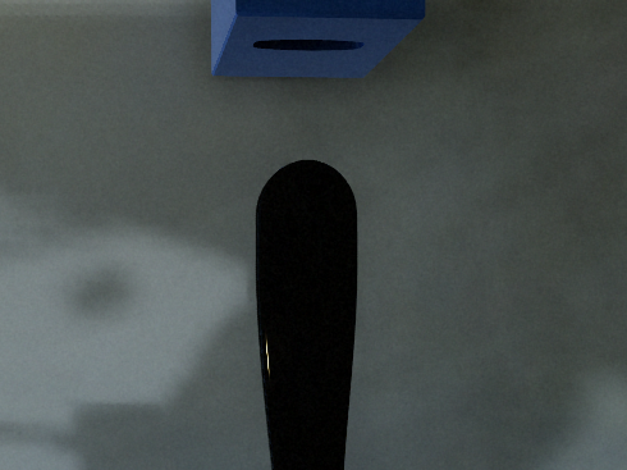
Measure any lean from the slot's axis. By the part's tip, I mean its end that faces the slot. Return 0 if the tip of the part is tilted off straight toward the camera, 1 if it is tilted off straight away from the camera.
0
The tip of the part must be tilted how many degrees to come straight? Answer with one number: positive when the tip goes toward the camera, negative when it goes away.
-4.7°
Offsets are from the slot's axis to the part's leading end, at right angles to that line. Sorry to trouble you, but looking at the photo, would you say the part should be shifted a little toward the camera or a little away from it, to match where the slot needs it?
away
